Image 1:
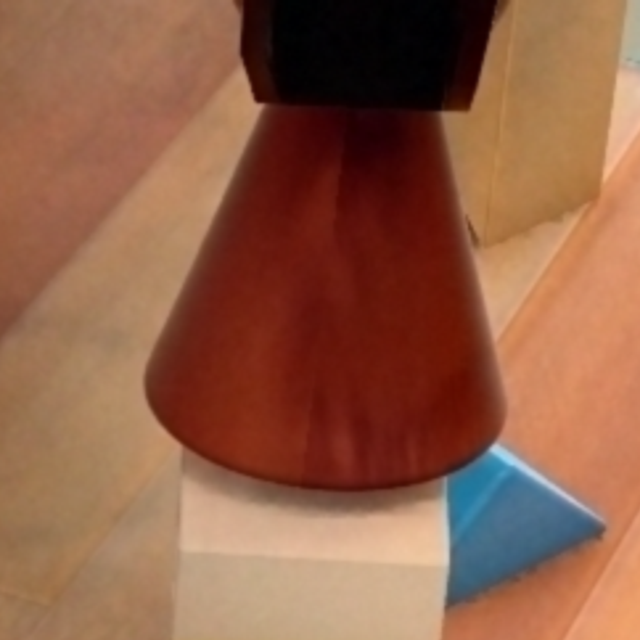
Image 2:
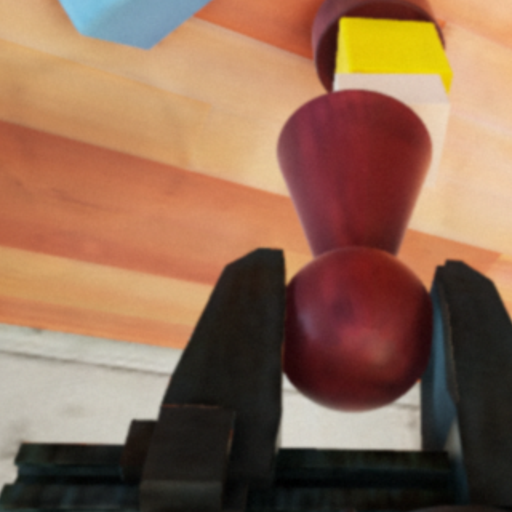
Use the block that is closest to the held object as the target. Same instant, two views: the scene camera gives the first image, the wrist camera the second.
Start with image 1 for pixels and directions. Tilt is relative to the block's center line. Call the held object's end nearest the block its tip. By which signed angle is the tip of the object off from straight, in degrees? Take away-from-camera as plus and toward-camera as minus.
-6°
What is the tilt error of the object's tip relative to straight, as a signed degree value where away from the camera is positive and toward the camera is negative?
-6°
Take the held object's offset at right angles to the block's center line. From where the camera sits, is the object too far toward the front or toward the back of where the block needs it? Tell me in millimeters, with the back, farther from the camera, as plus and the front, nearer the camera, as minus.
+9.7 mm
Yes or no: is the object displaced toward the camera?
No
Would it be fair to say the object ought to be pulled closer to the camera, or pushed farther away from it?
pulled
